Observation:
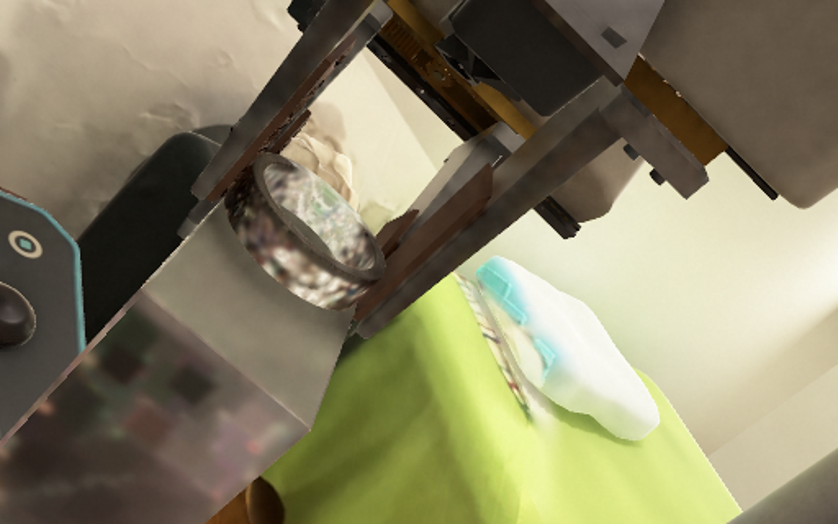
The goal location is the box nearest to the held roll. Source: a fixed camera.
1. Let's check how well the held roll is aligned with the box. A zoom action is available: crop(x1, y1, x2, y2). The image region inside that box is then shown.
crop(50, 24, 550, 524)
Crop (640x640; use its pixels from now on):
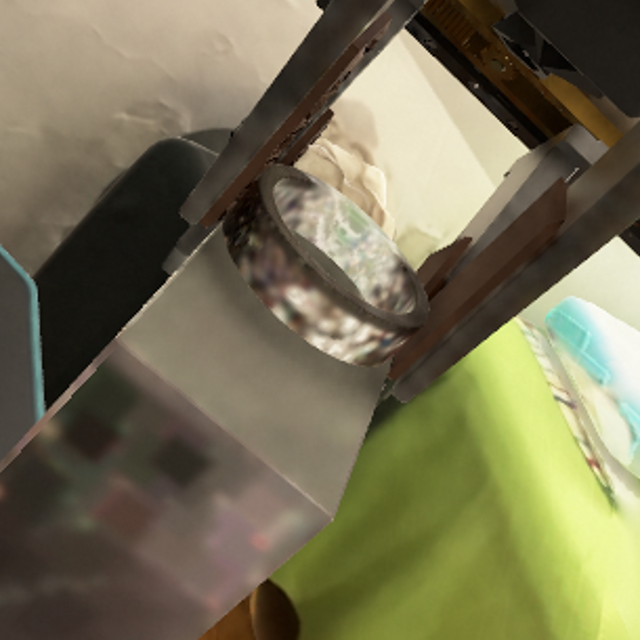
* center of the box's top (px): (299, 313)
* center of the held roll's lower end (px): (310, 284)
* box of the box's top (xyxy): [114, 168, 415, 523]
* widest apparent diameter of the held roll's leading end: 221 px
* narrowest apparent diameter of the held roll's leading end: 87 px
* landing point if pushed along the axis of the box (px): (299, 295)
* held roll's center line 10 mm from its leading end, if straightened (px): (342, 251)
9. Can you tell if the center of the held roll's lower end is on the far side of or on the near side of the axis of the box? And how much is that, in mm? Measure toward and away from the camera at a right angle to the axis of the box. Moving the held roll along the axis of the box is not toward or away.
far side, 5.8 mm
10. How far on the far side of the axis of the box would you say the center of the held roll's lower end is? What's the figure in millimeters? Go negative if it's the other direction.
5.8
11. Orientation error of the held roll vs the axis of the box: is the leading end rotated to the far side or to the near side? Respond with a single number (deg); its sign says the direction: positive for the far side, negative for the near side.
-1
